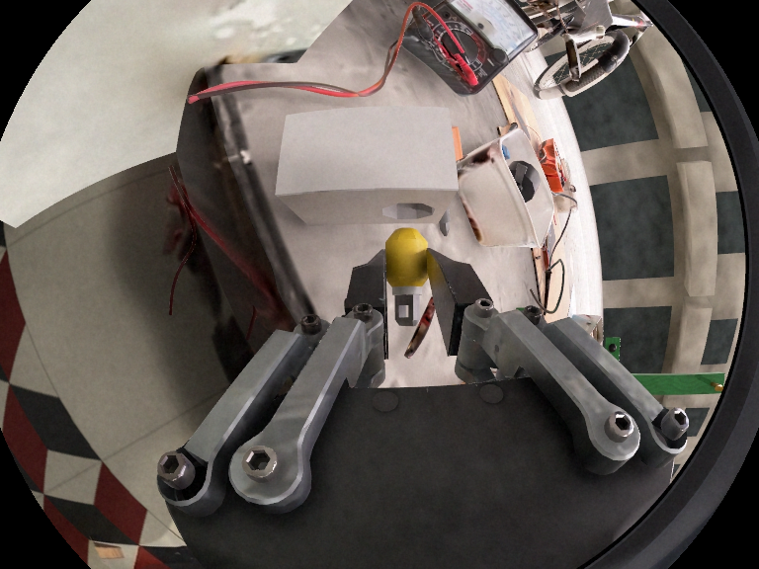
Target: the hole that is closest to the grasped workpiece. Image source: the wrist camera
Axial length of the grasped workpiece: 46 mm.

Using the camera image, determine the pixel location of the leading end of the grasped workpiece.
(405, 230)

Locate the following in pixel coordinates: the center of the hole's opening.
(408, 211)

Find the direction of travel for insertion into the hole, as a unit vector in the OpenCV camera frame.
[-0.01, -1.00, 0.06]

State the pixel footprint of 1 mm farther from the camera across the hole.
0.6

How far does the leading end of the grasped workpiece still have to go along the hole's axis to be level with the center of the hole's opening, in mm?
9.0 mm

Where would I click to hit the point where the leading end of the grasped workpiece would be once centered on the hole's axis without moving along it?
(408, 229)

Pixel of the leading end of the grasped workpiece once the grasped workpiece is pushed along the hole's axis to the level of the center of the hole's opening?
(405, 212)

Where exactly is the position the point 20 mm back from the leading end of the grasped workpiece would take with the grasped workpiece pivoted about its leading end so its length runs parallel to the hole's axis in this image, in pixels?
(406, 270)
